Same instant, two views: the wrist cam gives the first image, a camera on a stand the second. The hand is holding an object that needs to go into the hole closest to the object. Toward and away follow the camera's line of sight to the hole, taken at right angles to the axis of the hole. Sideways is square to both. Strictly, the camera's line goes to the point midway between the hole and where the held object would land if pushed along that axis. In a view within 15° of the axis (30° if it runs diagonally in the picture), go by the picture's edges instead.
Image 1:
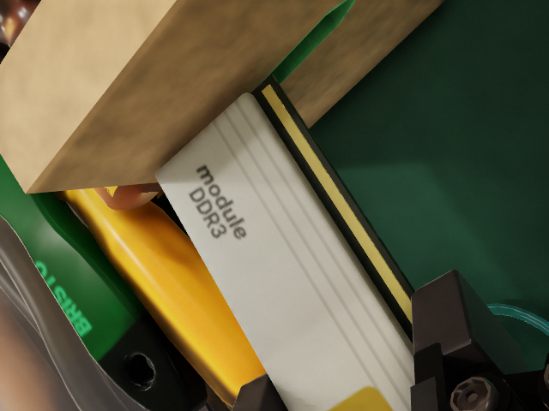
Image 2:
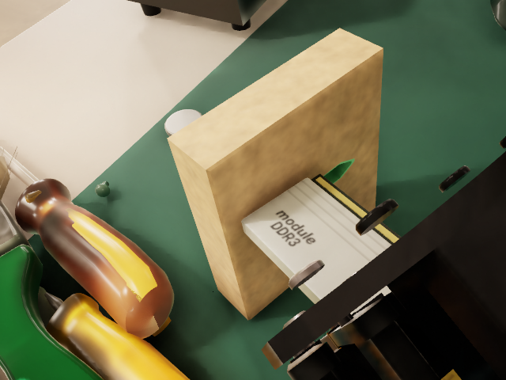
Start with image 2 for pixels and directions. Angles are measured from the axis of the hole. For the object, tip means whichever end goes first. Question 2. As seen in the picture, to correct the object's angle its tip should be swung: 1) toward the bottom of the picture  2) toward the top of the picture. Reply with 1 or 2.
1
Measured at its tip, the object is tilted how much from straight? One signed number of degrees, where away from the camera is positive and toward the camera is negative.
+3.8°
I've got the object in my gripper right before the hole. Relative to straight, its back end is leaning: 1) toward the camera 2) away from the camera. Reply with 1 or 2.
1
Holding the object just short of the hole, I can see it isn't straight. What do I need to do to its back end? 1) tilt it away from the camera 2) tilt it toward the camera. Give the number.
1
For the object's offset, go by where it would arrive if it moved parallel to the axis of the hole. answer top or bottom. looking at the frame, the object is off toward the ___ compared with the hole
bottom
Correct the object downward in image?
No
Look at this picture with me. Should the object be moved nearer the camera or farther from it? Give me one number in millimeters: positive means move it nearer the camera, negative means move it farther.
-18 mm
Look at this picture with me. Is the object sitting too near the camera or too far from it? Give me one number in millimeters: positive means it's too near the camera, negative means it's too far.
+18 mm
